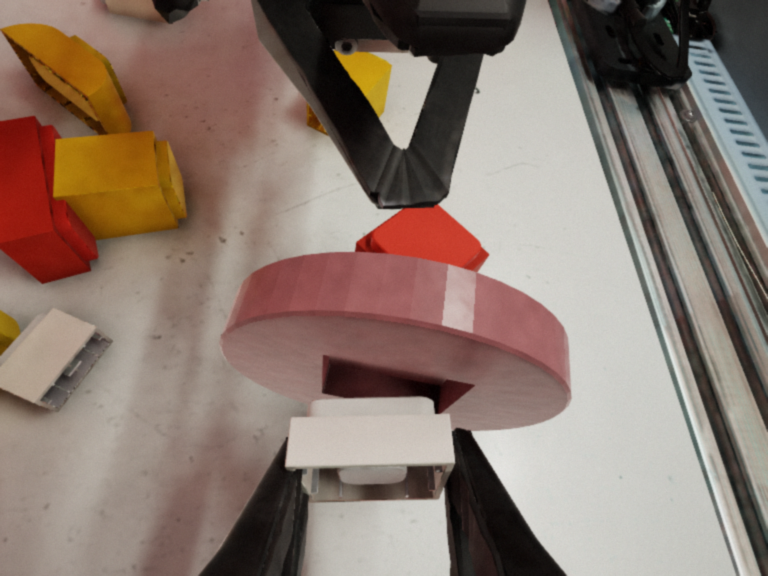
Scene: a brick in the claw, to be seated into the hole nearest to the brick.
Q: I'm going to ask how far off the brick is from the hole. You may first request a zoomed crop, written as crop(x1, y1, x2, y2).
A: crop(240, 206, 610, 576)
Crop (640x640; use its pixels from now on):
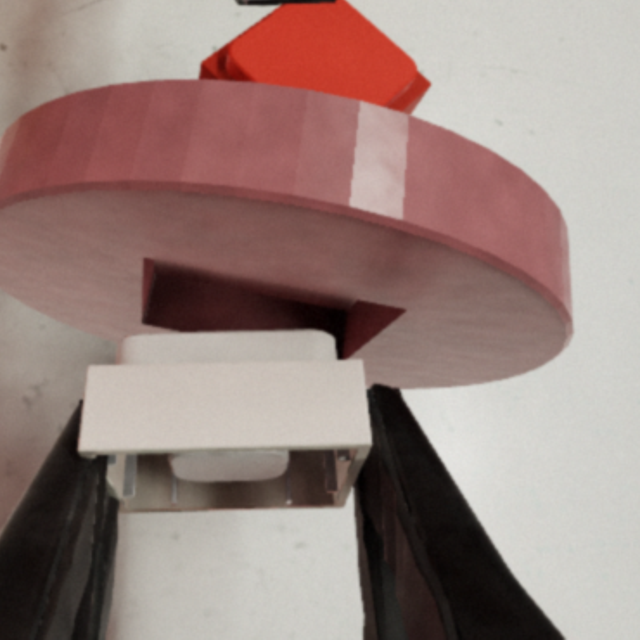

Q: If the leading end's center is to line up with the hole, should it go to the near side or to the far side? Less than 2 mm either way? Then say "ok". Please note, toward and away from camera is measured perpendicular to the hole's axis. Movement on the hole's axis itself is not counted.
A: ok

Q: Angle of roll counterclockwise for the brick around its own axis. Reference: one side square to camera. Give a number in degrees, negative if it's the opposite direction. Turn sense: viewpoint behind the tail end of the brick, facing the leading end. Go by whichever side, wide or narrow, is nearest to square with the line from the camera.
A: 1

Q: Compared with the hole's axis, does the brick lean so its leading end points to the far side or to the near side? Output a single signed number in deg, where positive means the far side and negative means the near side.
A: 9

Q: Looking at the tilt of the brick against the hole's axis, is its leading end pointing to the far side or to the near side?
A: far side

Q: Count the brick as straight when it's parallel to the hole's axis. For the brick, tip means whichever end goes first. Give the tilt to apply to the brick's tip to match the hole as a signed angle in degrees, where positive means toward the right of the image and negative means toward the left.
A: +10°

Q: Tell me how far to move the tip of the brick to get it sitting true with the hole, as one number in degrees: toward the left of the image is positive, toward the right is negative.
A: -10°

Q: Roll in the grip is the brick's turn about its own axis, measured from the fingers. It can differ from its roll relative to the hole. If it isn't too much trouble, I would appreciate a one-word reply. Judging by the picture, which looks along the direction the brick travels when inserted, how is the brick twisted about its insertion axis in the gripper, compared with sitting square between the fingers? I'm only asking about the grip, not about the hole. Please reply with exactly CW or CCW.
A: CCW

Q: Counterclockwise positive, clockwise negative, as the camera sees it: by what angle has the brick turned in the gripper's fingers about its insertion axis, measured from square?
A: 2°

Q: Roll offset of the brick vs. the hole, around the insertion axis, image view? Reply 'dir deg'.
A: ccw 9

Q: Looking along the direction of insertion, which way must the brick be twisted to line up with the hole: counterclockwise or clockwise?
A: clockwise
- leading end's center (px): (228, 370)
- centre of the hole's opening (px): (257, 317)
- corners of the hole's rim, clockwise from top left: (143, 257), (408, 309), (342, 362), (141, 324)
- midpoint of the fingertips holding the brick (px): (228, 422)
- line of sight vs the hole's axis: 75 degrees
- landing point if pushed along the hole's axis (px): (237, 314)
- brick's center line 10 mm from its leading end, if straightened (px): (215, 448)
